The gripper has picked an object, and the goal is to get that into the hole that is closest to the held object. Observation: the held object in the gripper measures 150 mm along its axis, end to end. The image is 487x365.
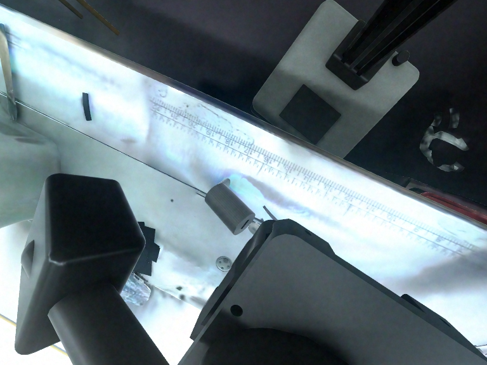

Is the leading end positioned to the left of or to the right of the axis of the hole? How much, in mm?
3.6 mm right
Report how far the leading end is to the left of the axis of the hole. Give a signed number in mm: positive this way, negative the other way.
-3.6
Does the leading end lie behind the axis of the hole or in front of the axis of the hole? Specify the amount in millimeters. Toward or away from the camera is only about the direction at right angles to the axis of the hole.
Can't tell exactly from this view: probably between 8.0 mm in front and 8.0 mm behind. I'd look again from closer, or from another side.
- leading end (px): (250, 224)
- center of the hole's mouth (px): (244, 224)
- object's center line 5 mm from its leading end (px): (254, 227)
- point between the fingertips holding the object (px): (279, 247)
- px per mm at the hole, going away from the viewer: 0.3
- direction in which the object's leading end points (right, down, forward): [-0.76, -0.56, 0.34]
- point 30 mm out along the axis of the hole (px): (267, 248)
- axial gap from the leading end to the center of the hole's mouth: 3.8 mm
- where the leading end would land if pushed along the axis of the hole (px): (247, 221)
